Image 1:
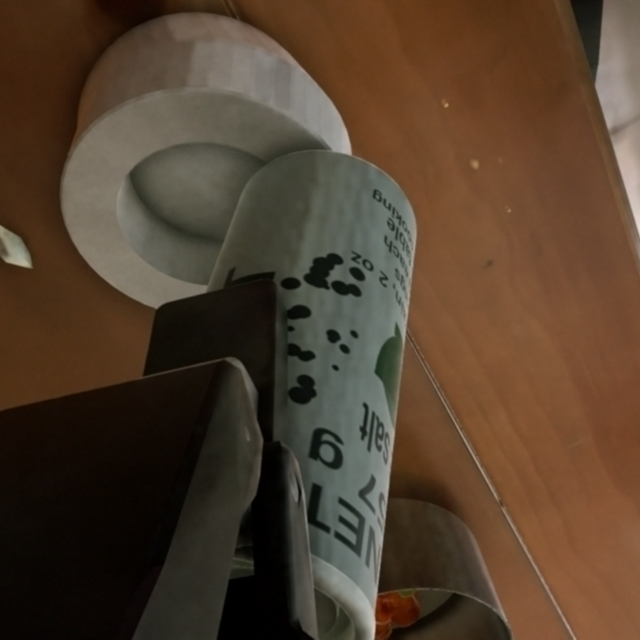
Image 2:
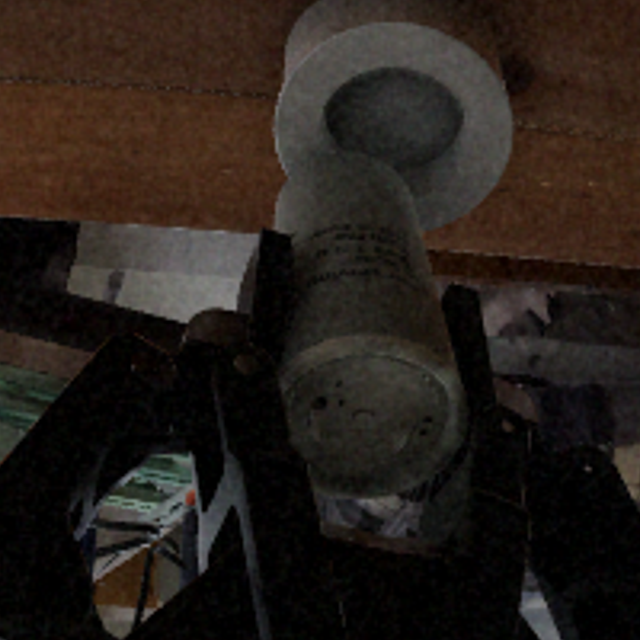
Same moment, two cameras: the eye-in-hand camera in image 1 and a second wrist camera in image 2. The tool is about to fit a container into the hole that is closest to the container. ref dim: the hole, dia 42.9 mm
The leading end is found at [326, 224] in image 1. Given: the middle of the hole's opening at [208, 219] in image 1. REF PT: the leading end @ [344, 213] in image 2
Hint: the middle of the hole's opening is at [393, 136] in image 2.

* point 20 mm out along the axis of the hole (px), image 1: [201, 277]
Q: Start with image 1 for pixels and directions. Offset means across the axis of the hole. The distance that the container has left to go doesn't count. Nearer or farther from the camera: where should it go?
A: farther
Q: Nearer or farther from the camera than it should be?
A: nearer
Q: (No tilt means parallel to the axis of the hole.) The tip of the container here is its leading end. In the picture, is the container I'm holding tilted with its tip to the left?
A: No
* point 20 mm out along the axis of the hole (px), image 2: [392, 171]
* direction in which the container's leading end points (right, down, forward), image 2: [-0.02, -0.52, 0.85]
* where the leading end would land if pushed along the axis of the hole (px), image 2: [345, 205]
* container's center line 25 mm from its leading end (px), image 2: [348, 254]
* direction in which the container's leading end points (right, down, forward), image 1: [0.16, -0.69, 0.71]
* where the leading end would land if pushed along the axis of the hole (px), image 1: [326, 211]
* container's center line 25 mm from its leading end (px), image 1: [308, 297]
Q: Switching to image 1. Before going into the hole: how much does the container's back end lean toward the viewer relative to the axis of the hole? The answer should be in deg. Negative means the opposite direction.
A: +1
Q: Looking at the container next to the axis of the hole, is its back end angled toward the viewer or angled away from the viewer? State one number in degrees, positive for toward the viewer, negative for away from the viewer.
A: +1
